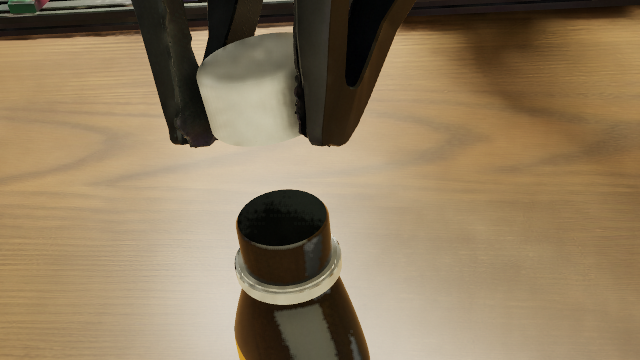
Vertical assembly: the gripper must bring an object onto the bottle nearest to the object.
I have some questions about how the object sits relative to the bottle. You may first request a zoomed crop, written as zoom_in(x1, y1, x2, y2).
zoom_in(80, 10, 380, 310)
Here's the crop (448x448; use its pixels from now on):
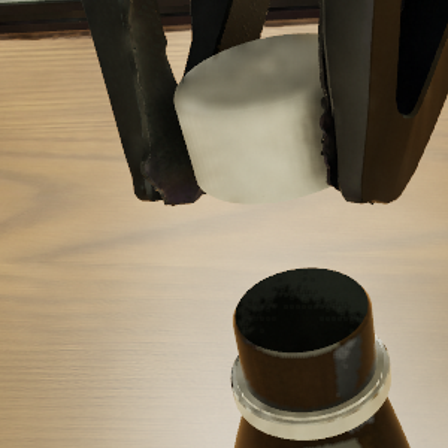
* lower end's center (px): x=287, y=156
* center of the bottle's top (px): x=301, y=308
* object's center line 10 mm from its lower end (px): x=272, y=100
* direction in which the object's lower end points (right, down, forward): [0.19, 0.83, 0.53]

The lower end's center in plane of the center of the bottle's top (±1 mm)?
no
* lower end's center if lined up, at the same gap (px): x=280, y=162
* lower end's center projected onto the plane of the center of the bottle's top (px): x=307, y=300

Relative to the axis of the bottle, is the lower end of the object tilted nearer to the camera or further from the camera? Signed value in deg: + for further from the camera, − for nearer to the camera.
-4

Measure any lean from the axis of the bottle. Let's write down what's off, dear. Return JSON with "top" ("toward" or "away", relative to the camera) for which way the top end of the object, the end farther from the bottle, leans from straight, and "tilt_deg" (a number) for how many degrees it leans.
{"top": "away", "tilt_deg": 4}

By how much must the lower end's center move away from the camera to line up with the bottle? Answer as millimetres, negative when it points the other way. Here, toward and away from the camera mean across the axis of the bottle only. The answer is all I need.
-1.8

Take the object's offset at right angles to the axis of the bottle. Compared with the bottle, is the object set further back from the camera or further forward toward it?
Further back
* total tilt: 7 degrees
